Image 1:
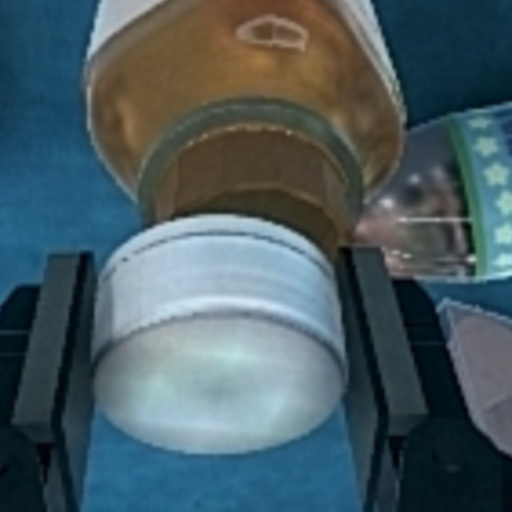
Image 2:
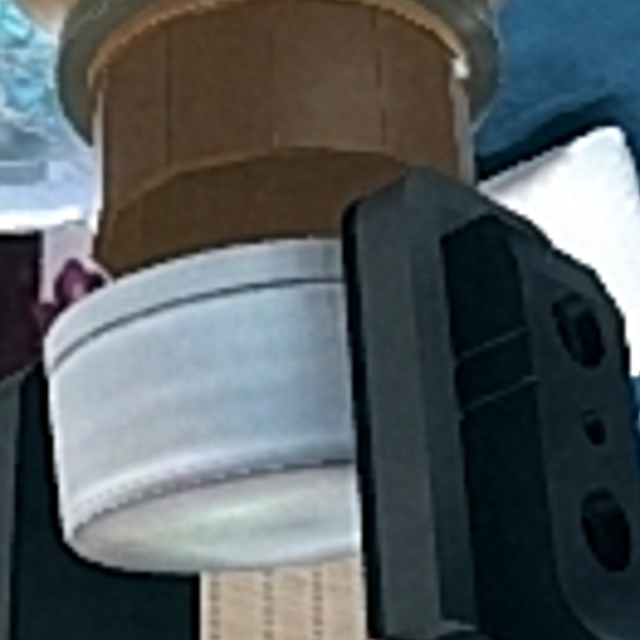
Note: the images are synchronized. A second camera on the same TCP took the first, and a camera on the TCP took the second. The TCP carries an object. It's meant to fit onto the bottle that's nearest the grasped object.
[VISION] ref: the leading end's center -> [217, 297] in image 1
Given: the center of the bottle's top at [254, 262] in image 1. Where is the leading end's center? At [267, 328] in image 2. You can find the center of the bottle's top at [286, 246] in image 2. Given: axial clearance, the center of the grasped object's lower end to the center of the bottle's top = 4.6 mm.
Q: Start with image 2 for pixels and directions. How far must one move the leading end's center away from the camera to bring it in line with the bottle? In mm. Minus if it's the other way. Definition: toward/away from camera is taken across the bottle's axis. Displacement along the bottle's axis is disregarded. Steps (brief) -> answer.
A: Image 2: leading end at [267, 328], bottle at [286, 246]
Image 1: leading end at [217, 297], bottle at [254, 262]
Let g be the gap along the axis, d the offset away from image 2's camera, and s the offset to the right in image 2
s ≈ -2.0 mm
In image 2 it looks 7.4 mm out along the axis: 0.89 g + 0.47 d = 7.4
In image 1 it looks -6.7 mm across the axis (right is positive): -0.74 d + 0.67 s = -6.7
Solving: g = 4.5 mm, d = 7.2 mm
Answer: -7.2
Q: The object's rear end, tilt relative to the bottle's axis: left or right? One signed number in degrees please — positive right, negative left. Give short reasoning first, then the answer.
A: Leading end at [267, 328]
10 mm back along its center line: [281, 431]
If it were straight, that would be at [270, 429]
The difference has a component of 11.0 px right
At about 11.22 px/mm, that's 11.0 / 11.22 = 1.0 mm
Its rear end leans asin(1.0 / 10) = 6° that way, so its leading end points left
Answer: 6
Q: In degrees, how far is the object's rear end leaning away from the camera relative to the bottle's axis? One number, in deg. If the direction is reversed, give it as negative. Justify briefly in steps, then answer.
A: Leading end at [267, 328]
10 mm back along its center line: [281, 431]
If it were straight, that would be at [270, 429]
The difference has a component of 3.4 px away from the camera
At about 4.0 px/mm, that's 3.4 / 4.0 = 0.8 mm
Its rear end leans asin(0.8 / 10) = 5° that way, so its leading end points toward the camera
Answer: 5
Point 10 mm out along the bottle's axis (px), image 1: [257, 303]
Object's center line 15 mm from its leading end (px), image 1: [218, 372]
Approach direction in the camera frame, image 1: [-0.01, -0.61, 0.79]
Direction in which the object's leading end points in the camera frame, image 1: [-0.02, -0.71, 0.71]
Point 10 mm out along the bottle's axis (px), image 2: [290, 349]
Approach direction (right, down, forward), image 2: [-0.01, -0.84, 0.54]
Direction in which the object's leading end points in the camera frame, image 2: [-0.11, -0.88, 0.47]
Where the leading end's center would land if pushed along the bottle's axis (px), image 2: [265, 283]
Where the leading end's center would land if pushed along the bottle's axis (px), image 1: [217, 279]
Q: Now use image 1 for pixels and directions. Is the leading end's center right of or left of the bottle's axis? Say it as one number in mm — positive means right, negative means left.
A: -6.6
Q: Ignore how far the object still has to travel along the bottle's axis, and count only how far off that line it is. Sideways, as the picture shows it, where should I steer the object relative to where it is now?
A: Further right
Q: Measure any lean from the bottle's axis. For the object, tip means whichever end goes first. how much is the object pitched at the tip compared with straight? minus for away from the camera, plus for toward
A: +7°
